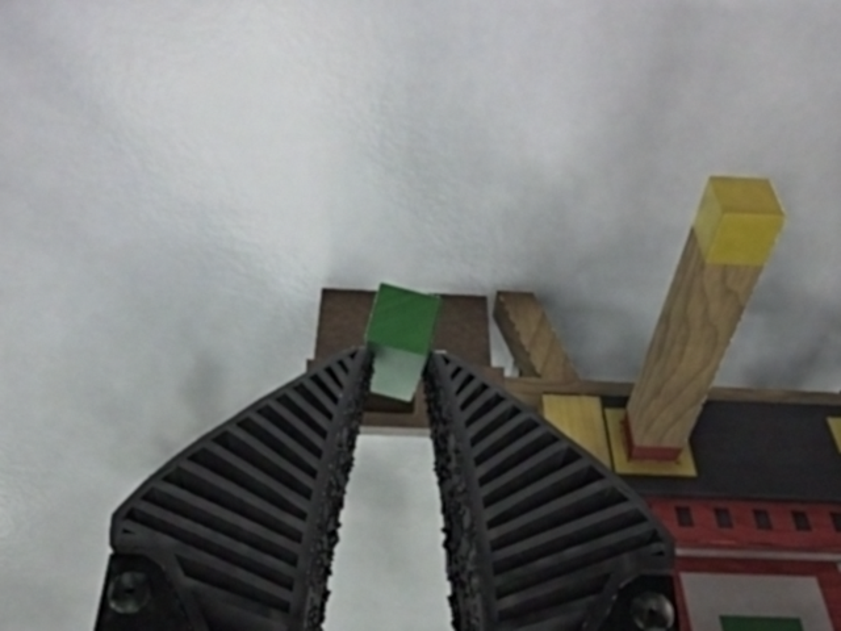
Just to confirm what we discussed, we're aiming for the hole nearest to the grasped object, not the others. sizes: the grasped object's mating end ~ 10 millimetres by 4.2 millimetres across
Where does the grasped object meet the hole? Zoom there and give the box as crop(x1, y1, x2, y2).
crop(320, 340, 460, 480)
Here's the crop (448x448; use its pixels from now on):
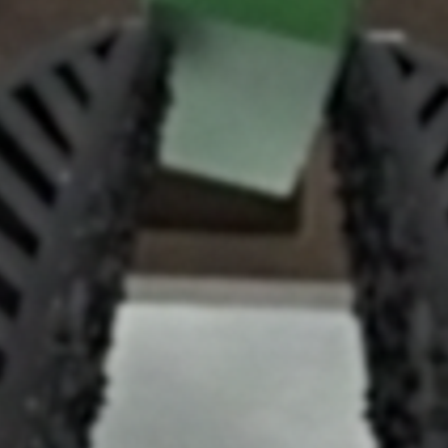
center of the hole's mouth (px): [221, 185]
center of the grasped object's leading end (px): [228, 160]
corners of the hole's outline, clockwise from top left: [138, 133], [307, 140], [304, 238], [134, 232]
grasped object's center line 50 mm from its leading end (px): [250, 32]
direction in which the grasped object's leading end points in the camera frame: [-0.05, 0.22, 0.97]
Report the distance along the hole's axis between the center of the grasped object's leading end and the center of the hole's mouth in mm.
Can't tell exactly from nearly end-on: about 17 to 43 mm. A look from the side would help.
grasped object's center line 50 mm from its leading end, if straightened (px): [251, 35]
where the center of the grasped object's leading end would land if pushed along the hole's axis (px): [219, 213]
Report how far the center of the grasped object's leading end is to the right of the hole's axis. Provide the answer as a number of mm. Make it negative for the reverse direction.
-0.1
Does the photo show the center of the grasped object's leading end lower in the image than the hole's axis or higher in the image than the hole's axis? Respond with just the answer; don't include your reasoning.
lower
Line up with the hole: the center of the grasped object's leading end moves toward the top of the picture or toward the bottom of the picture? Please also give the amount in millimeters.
up, 2.3 mm
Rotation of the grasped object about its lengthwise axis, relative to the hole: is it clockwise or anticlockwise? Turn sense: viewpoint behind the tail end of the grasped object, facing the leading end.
clockwise
